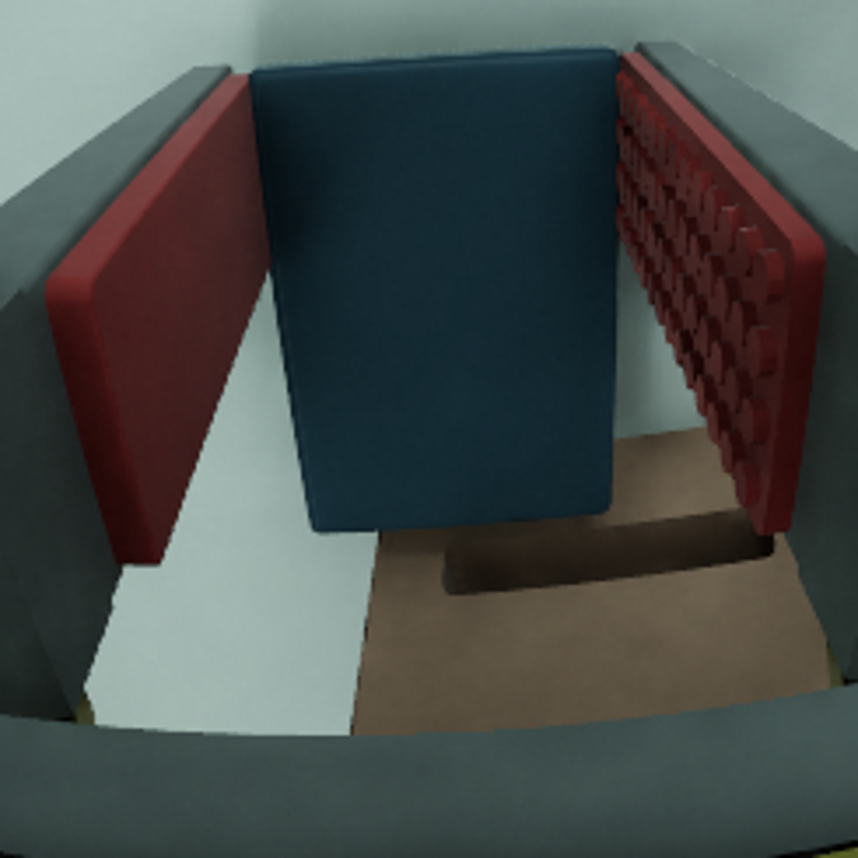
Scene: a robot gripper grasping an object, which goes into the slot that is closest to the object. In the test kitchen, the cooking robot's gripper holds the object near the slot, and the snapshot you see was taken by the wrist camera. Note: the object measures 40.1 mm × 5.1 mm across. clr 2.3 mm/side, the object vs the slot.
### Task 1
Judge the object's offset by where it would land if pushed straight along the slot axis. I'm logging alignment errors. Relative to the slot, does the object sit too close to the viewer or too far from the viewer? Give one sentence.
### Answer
It sits too far from the viewer.
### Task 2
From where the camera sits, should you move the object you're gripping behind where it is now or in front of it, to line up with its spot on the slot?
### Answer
In front
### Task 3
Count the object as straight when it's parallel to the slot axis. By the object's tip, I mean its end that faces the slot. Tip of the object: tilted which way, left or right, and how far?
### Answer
8.3° to the left
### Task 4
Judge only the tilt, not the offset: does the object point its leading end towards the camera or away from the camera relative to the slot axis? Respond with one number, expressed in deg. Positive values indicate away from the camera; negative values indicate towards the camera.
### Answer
-6.3
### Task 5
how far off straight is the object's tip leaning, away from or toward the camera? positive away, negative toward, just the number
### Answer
-6.3°
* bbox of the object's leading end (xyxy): [310, 494, 613, 539]
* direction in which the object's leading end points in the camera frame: [0.05, 0.94, 0.34]
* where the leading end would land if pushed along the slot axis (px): (469,550)
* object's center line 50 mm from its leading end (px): (438,163)
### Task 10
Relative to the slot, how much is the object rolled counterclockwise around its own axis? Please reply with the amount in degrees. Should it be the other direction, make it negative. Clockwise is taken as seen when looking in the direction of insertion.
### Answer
6.7
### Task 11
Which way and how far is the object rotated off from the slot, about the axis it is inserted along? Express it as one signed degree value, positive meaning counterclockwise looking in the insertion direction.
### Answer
+6.7°
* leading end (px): (461,518)
